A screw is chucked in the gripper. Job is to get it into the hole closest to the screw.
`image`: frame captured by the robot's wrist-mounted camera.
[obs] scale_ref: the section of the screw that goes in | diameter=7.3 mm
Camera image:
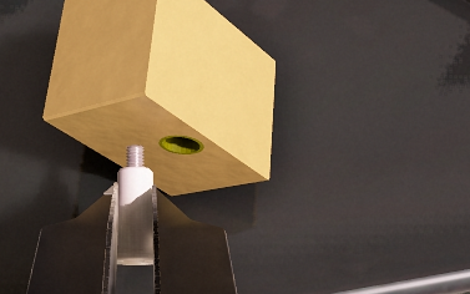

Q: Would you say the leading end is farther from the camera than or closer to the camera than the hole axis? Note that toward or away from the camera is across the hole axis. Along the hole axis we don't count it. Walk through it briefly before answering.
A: Leading end at [135, 145], hole at [181, 145]
Gap along the axis ≈ 4.0 mm
Pushed straight in, it lands at [137, 128]
Its miss has a component of 11.3 px closer to the camera
Scale that way ≈ 1.98 px/mm
Offset = 11.3 / 1.98 = 5.7 mm
Answer: closer
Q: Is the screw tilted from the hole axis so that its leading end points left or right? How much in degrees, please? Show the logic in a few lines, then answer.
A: Leading end at [135, 145]
20 mm back along its center line: [134, 244]
If it were straight, that would be at [122, 239]
The difference has a component of 12.4 px right
At about 5.1 px/mm, that's 12.4 / 5.1 = 2.4 mm
Its tail end leans asin(2.4 / 20) = 7° that way, so its leading end points left
Answer: 7 deg left
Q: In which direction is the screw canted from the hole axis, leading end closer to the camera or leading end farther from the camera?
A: closer
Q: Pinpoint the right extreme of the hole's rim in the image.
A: [200, 147]
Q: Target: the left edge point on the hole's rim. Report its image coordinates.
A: [162, 142]
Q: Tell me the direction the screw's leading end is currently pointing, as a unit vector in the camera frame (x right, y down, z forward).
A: [0.01, -0.95, 0.32]
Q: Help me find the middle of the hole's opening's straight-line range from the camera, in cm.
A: 19.6 cm
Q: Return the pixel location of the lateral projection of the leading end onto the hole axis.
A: [179, 162]
